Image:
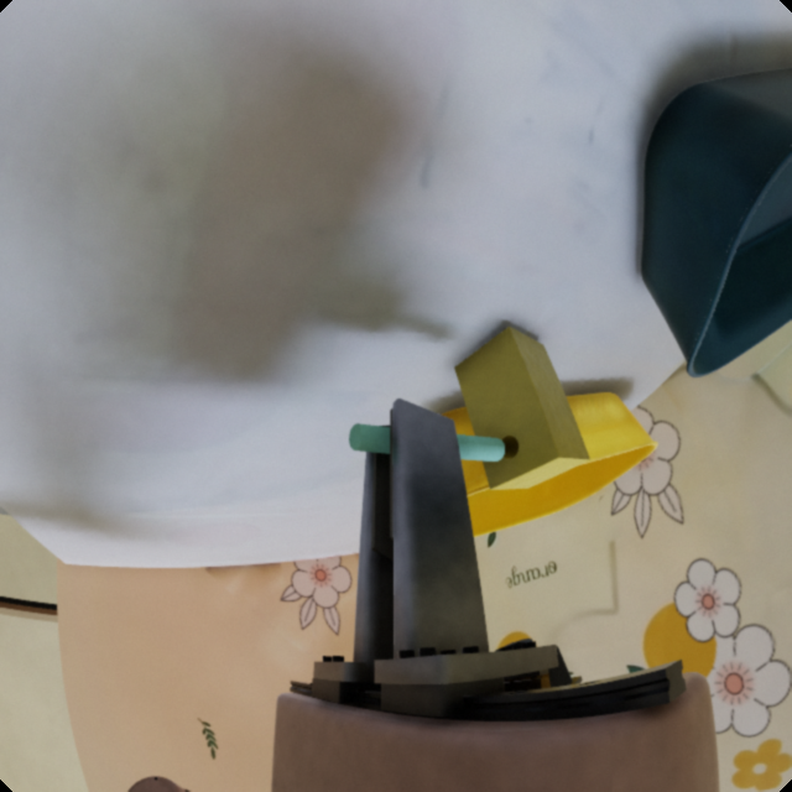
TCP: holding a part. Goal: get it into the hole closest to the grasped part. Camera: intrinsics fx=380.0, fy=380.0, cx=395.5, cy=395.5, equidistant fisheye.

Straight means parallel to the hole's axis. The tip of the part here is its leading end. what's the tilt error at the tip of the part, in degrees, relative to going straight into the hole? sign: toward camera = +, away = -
+4°
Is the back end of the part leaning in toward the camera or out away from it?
away
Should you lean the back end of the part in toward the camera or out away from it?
toward
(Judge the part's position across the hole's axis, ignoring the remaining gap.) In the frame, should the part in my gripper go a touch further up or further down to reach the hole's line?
up
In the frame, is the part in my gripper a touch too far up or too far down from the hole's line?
down
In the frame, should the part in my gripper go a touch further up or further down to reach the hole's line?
up
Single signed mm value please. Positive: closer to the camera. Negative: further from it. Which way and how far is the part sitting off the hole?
2.0
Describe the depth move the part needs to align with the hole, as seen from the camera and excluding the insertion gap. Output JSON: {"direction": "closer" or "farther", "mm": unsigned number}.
{"direction": "farther", "mm": 2.0}
